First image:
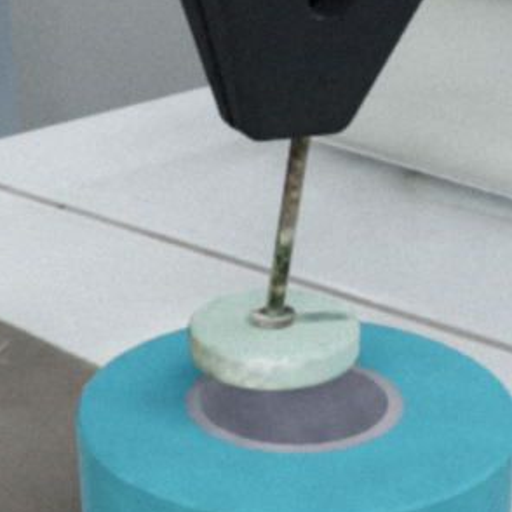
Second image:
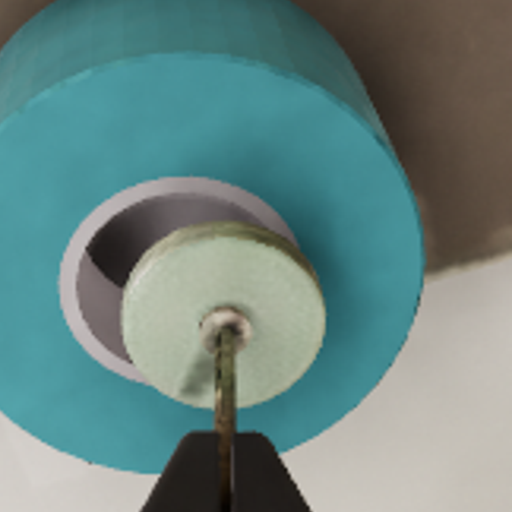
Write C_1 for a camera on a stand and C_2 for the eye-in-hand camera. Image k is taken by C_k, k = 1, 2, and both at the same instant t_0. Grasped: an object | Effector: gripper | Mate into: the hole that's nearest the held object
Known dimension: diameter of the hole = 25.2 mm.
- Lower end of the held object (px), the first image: (273, 352)
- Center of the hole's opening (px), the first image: (292, 399)
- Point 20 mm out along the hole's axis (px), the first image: (295, 259)
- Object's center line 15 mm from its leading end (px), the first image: (273, 249)
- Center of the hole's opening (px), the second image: (182, 287)
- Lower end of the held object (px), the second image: (222, 306)
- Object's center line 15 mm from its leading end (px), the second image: (229, 379)
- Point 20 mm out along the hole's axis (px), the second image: (192, 386)
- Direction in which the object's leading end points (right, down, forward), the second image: [-0.06, -0.42, 0.90]
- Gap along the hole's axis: 5.4 mm
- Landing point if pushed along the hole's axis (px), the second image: (218, 282)
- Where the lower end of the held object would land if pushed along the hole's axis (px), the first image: (272, 387)
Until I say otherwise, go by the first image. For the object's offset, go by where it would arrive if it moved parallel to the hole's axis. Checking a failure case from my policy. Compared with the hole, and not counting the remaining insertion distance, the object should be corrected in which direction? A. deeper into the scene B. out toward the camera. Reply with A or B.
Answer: B
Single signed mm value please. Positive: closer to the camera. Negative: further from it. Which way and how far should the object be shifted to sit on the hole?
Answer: 3.4
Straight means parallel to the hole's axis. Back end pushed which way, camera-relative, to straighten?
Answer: Away from the camera.
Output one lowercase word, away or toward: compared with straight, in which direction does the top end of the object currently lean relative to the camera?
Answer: toward
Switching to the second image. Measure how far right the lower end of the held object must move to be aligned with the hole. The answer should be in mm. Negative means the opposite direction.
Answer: -4.4
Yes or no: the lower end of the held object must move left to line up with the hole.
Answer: Yes
